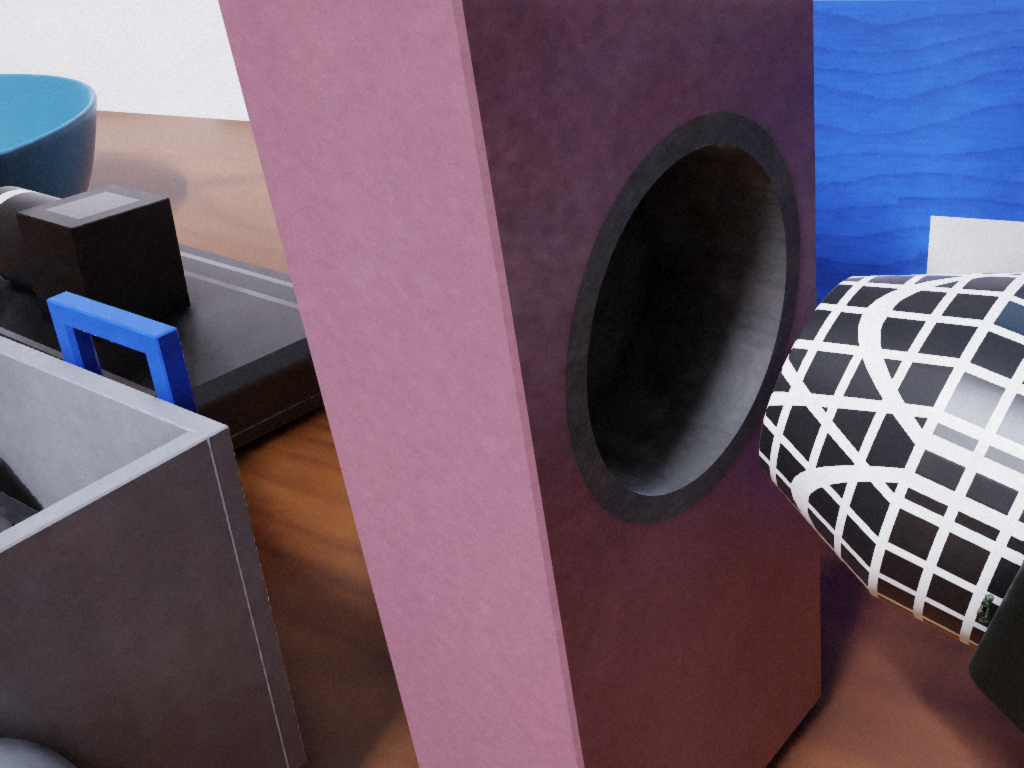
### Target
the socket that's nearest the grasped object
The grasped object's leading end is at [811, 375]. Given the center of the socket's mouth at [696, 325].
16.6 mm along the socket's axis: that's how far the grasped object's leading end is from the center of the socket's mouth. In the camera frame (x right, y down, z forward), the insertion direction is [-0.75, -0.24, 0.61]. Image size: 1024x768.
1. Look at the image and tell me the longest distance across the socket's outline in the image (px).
360

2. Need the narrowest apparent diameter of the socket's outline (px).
182

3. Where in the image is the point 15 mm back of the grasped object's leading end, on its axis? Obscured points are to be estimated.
[935, 430]

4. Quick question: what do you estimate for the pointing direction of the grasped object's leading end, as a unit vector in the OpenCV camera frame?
[-0.79, -0.40, 0.46]

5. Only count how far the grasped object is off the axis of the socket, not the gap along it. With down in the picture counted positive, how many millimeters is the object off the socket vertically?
2 mm

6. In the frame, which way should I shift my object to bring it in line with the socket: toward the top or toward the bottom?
top

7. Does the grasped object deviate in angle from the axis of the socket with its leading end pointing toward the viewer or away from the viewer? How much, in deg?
9.0 deg toward

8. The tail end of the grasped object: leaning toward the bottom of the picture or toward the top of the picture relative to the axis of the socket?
down

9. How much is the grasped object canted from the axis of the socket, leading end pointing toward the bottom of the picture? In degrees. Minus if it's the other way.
-9.1
